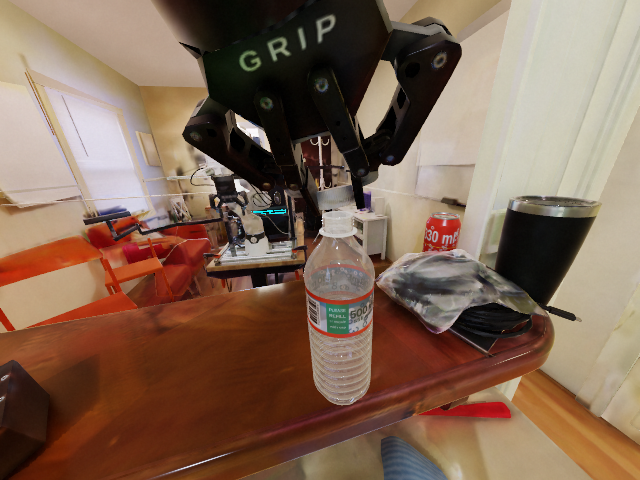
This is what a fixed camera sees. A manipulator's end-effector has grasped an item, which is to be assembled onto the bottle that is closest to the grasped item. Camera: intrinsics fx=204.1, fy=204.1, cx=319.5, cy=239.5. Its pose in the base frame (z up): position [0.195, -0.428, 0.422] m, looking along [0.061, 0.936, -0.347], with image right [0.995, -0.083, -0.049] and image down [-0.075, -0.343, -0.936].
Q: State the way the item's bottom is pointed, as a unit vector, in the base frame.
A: [0.16, -0.08, -0.98]

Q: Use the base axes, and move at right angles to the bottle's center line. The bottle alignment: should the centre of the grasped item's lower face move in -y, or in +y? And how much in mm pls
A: Unclear from this view: somewhere between 14.0 mm -y and 1.0 mm -y. I'd look again from closer, or from another side.

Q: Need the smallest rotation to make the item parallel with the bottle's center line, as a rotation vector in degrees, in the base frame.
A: [5, 9, 0]

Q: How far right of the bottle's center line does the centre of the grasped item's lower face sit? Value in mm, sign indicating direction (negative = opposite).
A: -0.5

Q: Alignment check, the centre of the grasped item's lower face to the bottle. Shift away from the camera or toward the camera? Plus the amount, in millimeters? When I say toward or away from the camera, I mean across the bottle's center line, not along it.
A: Hard to tell from this view: probably between 15.0 mm toward and 0.0 mm. I'd look again from closer, or from another side.

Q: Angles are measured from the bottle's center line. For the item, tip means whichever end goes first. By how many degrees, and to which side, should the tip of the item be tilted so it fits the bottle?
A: 10° to the left

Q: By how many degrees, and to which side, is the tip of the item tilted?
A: 10° to the right

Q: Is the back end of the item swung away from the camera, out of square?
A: Yes

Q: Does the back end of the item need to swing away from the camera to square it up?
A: No

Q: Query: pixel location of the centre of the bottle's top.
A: (337,214)

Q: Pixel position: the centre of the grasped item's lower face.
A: (337,205)

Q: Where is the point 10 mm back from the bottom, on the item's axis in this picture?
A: (334,193)

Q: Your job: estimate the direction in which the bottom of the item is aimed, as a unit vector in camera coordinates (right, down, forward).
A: [0.22, 0.94, 0.28]

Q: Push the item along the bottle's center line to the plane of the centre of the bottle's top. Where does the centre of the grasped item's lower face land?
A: (337,212)
